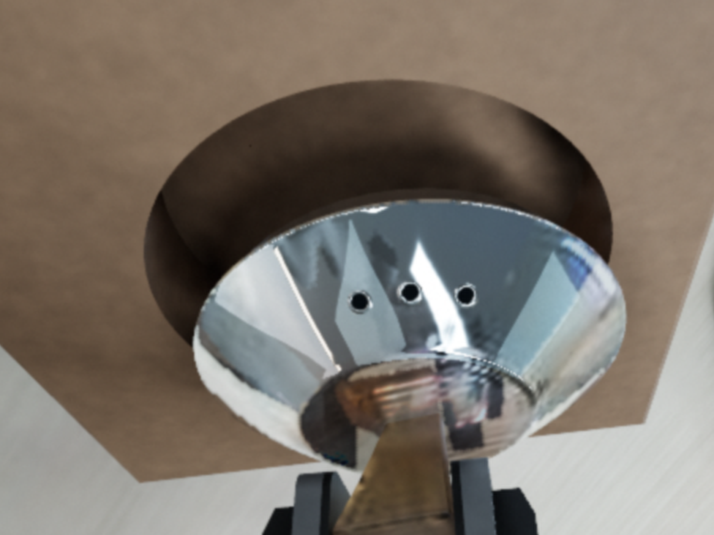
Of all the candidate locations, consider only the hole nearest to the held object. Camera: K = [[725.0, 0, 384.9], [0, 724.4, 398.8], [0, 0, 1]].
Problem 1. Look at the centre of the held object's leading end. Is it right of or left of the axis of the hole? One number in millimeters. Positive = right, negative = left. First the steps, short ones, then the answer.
Leading end at (407, 330), hole at (380, 284)
Gap along the axis ≈ 1.4 mm
Pushed straight in, it lands at (406, 325)
Its miss has a component of 22.4 px right
Scale that way ≈ 5.33 px/mm
Offset = 22.4 / 5.33 = 4.2 mm
Final answer: 4.2

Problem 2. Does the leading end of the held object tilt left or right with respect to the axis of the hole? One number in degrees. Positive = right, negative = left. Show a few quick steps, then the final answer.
Leading end at (407, 330)
30 mm back along its center line: (420, 469)
If it were straight, that would be at (420, 469)
The difference has a component of 0.4 px right
At about 5.82 px/mm, that's 0.4 / 5.82 = 0.1 mm
Its back end leans asin(0.1 / 30) = 0° that way
Final answer: 0

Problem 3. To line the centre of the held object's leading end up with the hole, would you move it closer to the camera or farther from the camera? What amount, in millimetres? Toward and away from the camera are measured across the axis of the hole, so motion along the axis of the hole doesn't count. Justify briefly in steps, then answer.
Leading end at (407, 330), hole at (380, 284)
Gap along the axis ≈ 1.4 mm
Pushed straight in, it lands at (406, 325)
Its miss has a component of 42.6 px farther from the camera
Scale that way ≈ 3.4 px/mm
Offset = 42.6 / 3.4 = 12.5 mm
Final answer: closer, 12.5 mm
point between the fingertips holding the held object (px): (400, 518)
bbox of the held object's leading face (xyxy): [220, 187, 594, 424]
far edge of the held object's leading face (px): (413, 423)
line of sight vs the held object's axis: 53°
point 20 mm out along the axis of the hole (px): (387, 376)
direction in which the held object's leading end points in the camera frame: [-0.06, -0.84, 0.53]
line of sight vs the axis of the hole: 49°
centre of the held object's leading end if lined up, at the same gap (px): (381, 290)
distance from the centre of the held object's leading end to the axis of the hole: 13.2 mm
